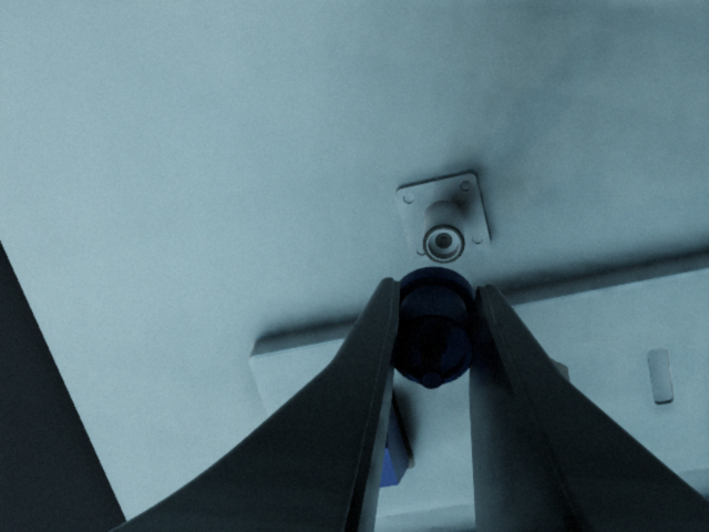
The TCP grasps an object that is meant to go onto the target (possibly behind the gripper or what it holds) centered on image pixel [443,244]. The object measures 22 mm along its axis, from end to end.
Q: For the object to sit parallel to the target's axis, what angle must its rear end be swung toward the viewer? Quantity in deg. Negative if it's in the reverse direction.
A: 6

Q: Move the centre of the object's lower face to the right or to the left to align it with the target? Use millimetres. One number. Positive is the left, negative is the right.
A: -1.8

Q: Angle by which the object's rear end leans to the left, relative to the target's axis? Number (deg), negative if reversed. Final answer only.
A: 0
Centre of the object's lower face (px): [433, 301]
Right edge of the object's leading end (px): [476, 302]
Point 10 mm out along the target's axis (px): [443, 264]
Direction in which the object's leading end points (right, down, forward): [0.09, -0.49, 0.87]

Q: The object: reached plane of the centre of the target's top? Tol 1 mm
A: No
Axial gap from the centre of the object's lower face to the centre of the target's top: 26.1 mm
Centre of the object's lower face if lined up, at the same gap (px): [444, 302]
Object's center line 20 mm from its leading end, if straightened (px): [432, 359]
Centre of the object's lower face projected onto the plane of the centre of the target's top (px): [434, 244]
